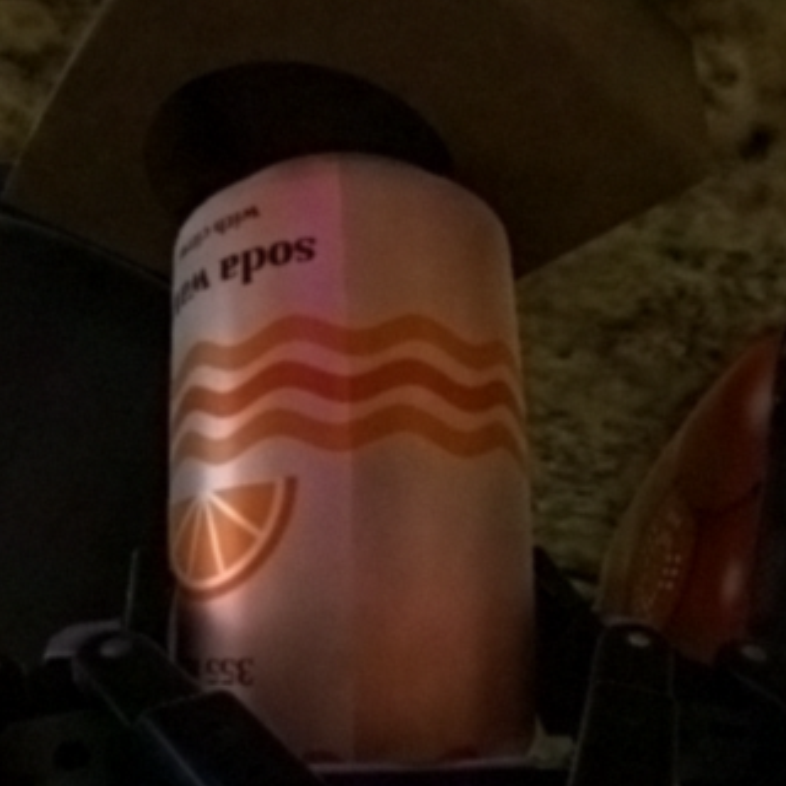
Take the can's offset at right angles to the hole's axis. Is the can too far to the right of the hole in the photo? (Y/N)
Y
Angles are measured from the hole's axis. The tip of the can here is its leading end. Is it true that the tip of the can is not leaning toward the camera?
No
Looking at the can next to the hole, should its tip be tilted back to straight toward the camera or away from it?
Its tip should be tilted back away from the camera.
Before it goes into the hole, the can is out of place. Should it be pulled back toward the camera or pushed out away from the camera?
Pushed out
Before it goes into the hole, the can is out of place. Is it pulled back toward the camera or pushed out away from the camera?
Pulled back
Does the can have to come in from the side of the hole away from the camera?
No
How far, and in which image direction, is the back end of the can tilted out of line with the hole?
12° to the right
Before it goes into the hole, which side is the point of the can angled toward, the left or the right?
It's angled toward the left.
